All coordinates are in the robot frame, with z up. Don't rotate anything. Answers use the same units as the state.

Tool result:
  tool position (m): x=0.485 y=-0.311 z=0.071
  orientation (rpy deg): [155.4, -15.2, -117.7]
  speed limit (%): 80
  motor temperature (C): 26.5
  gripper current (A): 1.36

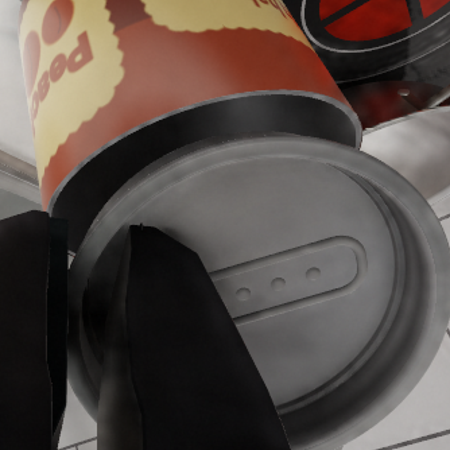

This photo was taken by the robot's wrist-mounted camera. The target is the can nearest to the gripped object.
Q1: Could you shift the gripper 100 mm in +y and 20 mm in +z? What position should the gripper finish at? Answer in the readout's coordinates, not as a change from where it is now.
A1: x=0.485 y=-0.211 z=0.091
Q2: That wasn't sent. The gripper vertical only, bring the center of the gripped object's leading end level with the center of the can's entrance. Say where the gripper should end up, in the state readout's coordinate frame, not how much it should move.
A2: x=0.485 y=-0.311 z=0.052
